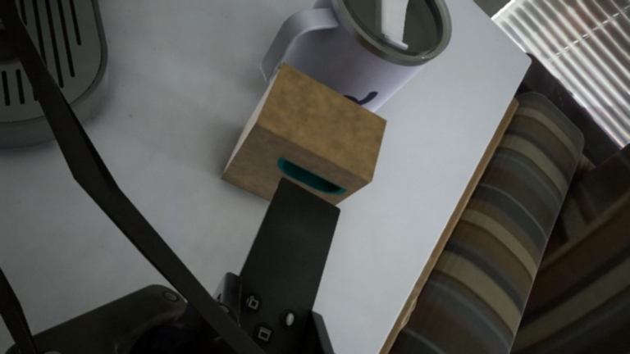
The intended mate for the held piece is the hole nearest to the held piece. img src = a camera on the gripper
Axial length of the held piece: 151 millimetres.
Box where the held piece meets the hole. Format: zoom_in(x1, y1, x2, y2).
zoom_in(200, 60, 460, 320)
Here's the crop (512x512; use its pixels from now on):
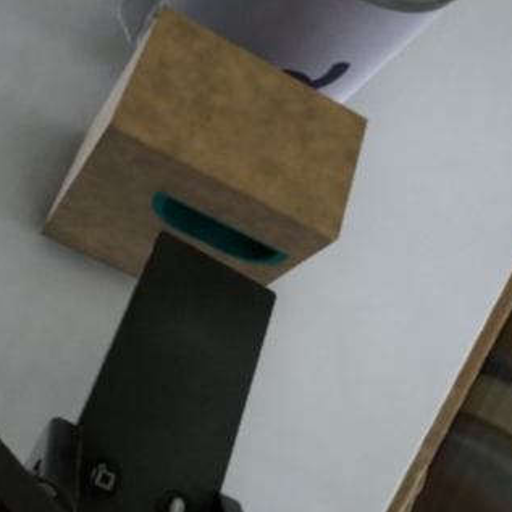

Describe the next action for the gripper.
Swing the held piece's rear end 9° away from the camera, pivoting on its leading end. Shift the held piece 2 mm left and 11 mm away from the camera. Then slide it straight in.
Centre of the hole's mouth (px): [214, 234]
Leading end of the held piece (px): [210, 271]
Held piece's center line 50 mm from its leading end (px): [153, 427]
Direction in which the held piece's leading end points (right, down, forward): [0.27, -0.73, 0.63]
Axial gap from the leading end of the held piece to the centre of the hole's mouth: 18 mm
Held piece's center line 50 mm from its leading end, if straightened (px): [154, 439]
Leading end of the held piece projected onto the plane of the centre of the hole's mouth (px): [227, 219]
